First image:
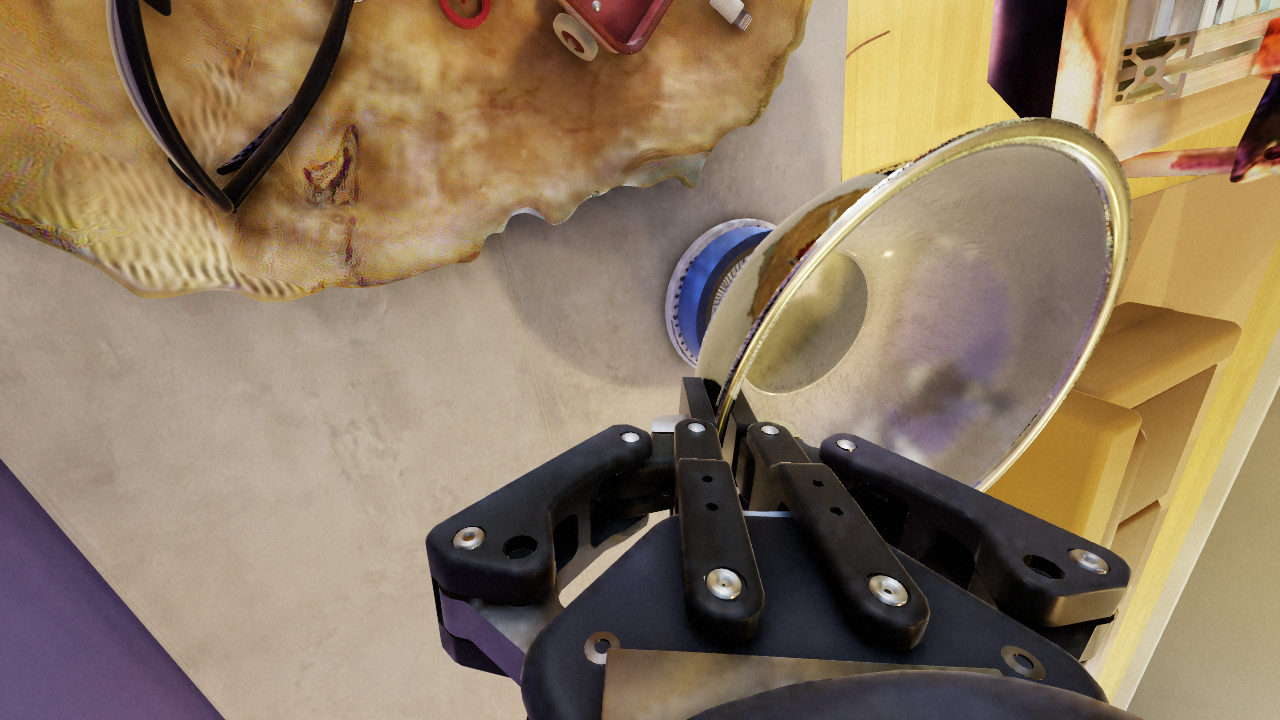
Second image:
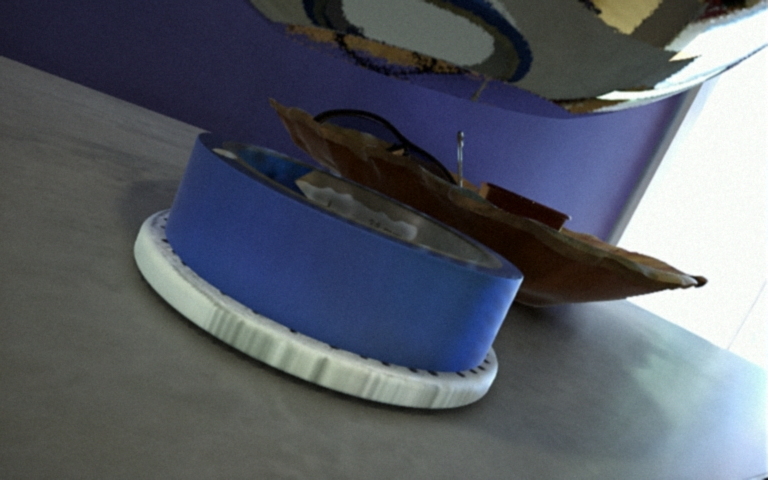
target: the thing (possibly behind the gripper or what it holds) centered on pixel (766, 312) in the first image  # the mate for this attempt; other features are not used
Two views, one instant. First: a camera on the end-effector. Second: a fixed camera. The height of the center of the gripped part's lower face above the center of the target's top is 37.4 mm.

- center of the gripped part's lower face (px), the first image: (803, 326)
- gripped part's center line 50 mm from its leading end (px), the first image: (878, 372)
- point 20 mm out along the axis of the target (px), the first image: (787, 321)
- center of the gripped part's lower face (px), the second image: (421, 75)
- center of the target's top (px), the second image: (367, 200)
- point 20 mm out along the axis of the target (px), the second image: (396, 133)
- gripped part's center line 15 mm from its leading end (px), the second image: (438, 20)
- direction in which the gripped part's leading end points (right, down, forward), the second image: [-0.28, 0.93, 0.23]
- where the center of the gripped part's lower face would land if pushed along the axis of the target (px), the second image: (368, 199)
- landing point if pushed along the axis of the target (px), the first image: (760, 309)

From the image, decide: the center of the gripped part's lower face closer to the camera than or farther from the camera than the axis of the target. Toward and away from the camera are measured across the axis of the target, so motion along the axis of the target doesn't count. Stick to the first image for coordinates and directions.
closer

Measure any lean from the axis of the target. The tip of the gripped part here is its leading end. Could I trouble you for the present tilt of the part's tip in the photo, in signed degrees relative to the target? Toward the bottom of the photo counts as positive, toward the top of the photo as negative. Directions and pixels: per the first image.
-7°

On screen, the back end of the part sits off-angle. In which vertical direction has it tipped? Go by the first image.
Down

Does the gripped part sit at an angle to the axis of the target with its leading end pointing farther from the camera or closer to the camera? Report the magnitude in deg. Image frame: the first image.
closer, 3 degrees

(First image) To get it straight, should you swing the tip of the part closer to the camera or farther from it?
farther
